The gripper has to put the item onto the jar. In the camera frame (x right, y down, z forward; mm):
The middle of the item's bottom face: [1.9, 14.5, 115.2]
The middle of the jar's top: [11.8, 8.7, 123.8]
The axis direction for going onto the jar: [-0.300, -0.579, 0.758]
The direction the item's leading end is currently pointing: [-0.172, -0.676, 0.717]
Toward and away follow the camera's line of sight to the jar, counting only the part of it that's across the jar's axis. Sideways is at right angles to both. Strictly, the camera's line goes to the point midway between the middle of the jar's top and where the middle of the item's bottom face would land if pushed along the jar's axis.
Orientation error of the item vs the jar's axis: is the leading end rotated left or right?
Right
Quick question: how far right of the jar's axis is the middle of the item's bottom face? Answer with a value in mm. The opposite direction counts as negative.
-11.4
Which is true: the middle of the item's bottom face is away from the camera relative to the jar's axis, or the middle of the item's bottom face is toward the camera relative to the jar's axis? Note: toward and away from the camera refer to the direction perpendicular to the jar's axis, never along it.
Toward
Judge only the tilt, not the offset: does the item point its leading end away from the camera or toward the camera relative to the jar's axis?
Toward
